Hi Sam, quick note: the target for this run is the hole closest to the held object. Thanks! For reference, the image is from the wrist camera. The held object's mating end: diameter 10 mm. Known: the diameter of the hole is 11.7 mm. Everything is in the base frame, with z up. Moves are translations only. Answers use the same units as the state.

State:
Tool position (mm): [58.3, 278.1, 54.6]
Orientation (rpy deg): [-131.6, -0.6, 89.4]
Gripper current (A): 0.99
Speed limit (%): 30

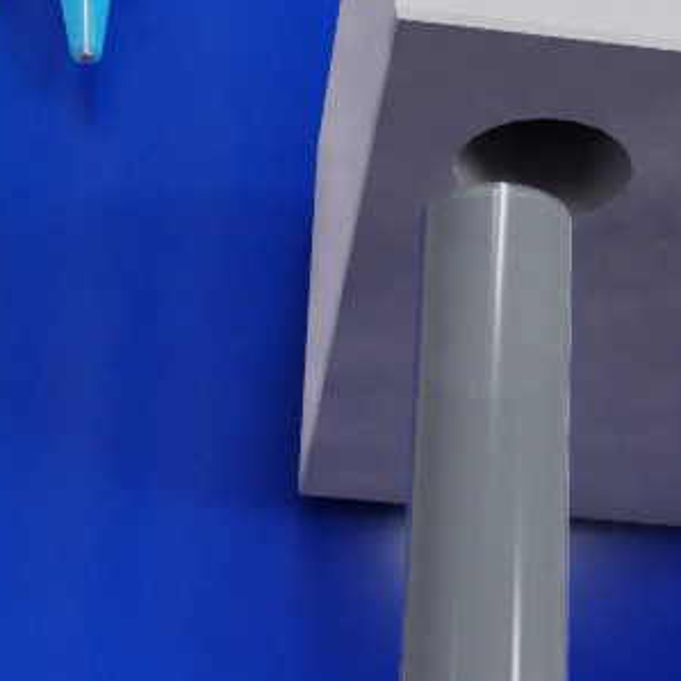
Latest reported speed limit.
30%
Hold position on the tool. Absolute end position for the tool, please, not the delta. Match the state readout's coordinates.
[58.3, 278.1, 54.6]
